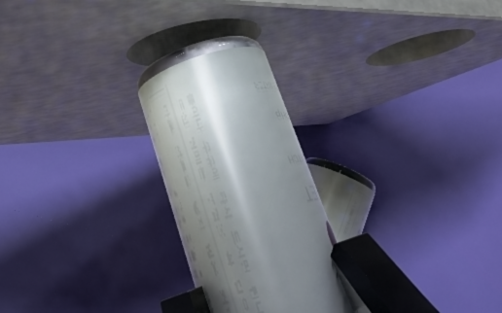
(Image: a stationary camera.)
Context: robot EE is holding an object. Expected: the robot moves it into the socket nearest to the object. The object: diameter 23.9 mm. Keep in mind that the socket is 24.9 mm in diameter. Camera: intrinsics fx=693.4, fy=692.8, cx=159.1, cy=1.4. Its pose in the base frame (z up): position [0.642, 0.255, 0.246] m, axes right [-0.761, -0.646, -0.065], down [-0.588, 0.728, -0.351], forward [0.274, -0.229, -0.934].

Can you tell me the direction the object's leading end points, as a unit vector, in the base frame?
[0.84, -0.54, -0.03]
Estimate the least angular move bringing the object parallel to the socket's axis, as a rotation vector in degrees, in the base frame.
[-1, -1, -7]
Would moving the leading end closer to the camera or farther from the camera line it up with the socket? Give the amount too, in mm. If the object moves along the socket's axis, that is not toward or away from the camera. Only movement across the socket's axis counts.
Closer, 1 mm
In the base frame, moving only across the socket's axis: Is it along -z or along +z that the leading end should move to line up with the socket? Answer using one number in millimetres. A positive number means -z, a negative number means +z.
-1
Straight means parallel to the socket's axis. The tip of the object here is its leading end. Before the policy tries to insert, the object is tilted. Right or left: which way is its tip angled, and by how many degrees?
Left, 7 degrees
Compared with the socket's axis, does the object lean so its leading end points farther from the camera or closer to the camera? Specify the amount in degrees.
Farther, 1 degree
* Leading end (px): [197, 60]
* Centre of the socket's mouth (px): [194, 44]
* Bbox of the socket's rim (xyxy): [126, 18, 261, 66]
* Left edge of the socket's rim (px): [127, 57]
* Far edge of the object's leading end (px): [200, 77]
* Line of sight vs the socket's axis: 73 degrees
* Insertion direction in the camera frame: [-0.18, -0.92, 0.36]
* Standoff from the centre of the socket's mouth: 3 mm
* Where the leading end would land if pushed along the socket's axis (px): [193, 45]
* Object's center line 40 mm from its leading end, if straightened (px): [245, 296]
